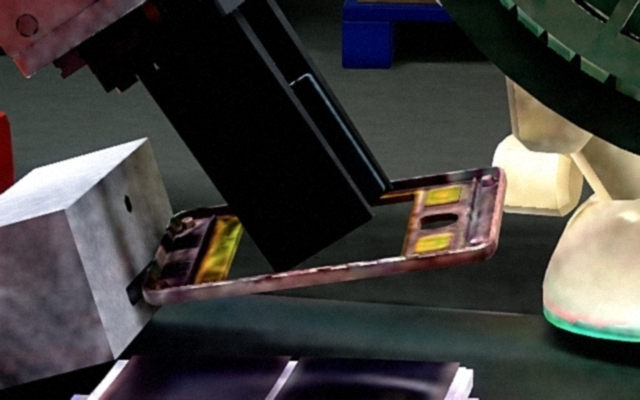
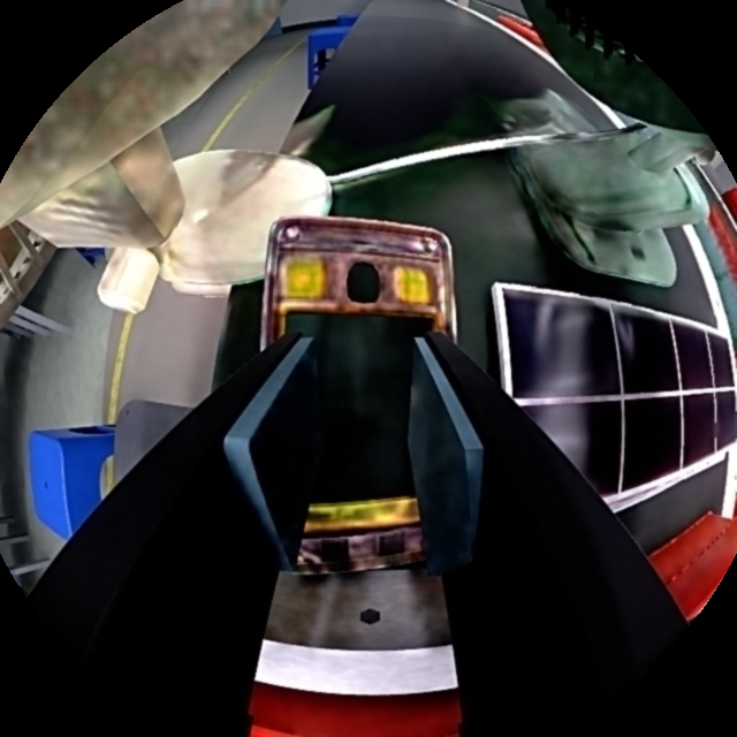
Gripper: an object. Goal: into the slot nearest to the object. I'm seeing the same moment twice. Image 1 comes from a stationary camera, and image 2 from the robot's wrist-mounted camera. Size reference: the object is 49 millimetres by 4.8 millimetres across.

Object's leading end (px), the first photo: [157, 259]
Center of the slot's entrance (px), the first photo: [151, 273]
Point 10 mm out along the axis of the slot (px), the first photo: [185, 264]
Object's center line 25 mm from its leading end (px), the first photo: [245, 247]
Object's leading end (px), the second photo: [364, 565]
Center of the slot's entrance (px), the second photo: [371, 564]
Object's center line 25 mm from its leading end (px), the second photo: [364, 491]
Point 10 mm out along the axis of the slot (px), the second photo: [370, 541]
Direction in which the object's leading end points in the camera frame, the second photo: [0.00, 1.00, -0.01]
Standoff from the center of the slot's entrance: 3 mm
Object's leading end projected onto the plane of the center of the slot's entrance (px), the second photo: [364, 571]
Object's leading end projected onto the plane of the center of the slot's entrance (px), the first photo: [149, 261]
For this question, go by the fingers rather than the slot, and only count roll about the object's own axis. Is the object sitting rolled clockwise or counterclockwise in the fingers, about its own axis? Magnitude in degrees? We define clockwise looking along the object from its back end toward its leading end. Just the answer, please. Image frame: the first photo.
13° counterclockwise
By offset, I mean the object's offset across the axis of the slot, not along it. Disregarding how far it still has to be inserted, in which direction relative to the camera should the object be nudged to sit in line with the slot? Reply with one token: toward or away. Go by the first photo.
toward
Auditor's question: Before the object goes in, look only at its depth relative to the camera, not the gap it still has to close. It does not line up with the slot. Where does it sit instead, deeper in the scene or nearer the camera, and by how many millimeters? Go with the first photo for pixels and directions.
Deeper in the scene, 1 mm
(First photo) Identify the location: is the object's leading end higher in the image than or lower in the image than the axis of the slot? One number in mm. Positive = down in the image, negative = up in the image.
-3
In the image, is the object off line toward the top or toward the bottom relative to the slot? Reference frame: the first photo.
Toward the top
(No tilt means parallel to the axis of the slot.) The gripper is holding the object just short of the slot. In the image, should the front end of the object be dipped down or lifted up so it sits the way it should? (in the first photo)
down
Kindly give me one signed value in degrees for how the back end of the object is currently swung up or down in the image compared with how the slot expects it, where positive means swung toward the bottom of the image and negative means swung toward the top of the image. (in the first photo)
+7°
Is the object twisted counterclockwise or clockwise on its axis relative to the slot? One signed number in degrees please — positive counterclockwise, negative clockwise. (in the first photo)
+13
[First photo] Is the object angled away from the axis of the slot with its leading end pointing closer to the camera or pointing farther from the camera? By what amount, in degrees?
1° closer
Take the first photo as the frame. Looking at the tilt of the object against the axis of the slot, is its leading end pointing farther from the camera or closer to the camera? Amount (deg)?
1° closer
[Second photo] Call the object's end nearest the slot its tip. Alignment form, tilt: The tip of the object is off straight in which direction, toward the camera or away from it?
The tip is off straight by 7° toward the camera.
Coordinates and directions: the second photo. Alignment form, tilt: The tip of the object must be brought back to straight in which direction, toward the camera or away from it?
The tip must be brought back 7° away from the camera.
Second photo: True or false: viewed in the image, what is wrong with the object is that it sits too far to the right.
False
